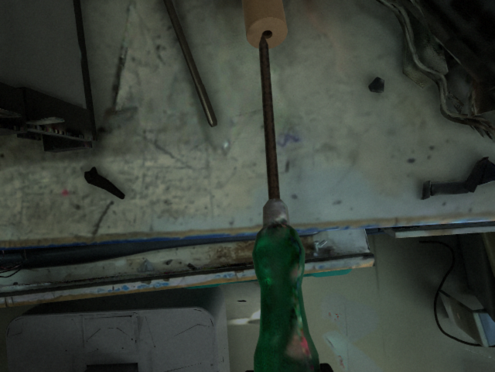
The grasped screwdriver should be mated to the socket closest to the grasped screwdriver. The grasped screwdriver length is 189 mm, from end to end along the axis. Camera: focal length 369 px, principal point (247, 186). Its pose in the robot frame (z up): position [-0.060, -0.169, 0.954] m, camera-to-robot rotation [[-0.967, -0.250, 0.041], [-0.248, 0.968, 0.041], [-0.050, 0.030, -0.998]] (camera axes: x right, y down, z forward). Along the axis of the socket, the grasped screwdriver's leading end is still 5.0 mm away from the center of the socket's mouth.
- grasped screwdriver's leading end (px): (262, 36)
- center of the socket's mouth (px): (267, 34)
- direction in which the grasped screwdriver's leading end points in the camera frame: [-0.04, -0.93, 0.38]
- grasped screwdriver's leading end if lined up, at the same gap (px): (268, 42)
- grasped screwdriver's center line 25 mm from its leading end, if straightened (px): (268, 76)
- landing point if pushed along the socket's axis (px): (261, 28)
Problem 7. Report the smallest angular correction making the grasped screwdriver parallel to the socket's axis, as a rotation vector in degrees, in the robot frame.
[0, -1, 3]
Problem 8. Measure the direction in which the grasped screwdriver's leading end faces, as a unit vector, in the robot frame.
[0.29, -0.87, -0.40]
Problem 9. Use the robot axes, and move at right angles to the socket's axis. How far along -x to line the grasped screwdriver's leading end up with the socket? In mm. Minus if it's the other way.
3.1
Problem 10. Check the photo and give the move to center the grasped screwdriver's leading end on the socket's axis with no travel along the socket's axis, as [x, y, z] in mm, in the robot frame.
[-3.1, 0.7, -4.2]
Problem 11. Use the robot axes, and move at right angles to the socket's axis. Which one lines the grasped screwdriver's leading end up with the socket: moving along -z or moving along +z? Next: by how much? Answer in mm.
4.2 mm -z
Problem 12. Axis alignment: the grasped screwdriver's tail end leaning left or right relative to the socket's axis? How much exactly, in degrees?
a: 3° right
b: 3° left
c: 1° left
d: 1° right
b
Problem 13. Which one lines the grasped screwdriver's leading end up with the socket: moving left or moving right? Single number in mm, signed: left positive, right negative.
-2.3
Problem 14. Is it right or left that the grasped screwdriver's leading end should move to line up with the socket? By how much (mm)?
2.3 mm right
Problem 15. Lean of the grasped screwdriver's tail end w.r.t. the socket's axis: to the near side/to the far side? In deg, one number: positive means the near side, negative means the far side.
1
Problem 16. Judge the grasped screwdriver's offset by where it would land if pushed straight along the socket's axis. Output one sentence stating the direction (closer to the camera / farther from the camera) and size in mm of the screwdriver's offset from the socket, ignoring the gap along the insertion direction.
The screwdriver is 4.7 mm closer to the camera.
